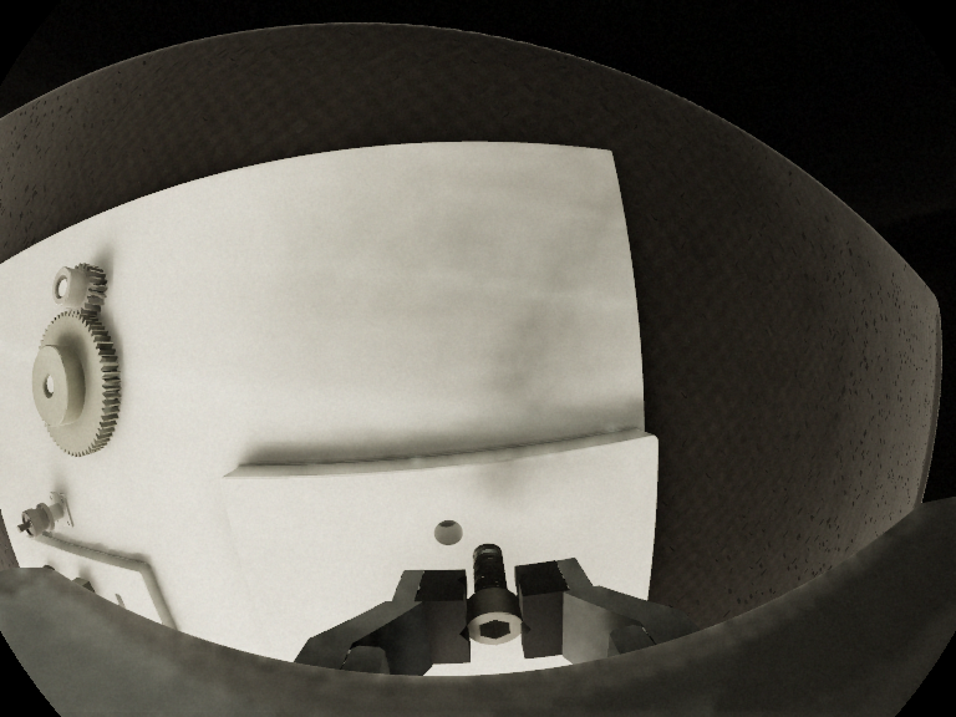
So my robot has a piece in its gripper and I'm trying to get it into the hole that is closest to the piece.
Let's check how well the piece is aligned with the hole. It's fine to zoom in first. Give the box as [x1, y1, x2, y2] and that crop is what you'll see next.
[410, 510, 590, 690]
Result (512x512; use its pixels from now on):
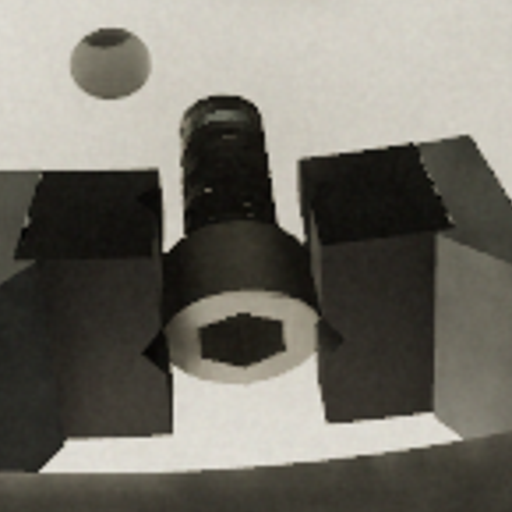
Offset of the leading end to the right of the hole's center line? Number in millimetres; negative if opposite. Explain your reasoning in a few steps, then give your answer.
Leading end at (220, 122), hole at (111, 64)
Gap along the axis ≈ 16.2 mm
Pushed straight in, it lands at (197, 53)
Its miss has a component of 86.9 px to the right
Scale that way ≈ 8.95 px/mm
Offset = 86.9 / 8.95 = 9.7 mm
So: +9.7
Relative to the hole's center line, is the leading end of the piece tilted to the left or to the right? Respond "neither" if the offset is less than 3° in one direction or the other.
right
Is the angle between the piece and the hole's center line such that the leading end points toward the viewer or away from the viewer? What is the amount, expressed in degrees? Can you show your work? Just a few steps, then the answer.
Leading end at (220, 122)
20 mm back along its center line: (235, 267)
If it were straight, that would be at (258, 235)
The difference has a component of 29.3 px away from the viewer
At about 9.05 px/mm, that's 29.3 / 9.05 = 3.2 mm
Its rear end leans asin(3.2 / 20) = 9° that way, so its leading end points toward the viewer
So: 9° toward
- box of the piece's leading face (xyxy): [178, 90, 262, 152]
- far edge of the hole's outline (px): (119, 98)
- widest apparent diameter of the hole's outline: 81 px
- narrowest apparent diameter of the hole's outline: 70 px
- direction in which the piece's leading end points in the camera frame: [-0.04, -0.18, 0.98]
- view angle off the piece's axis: 40°
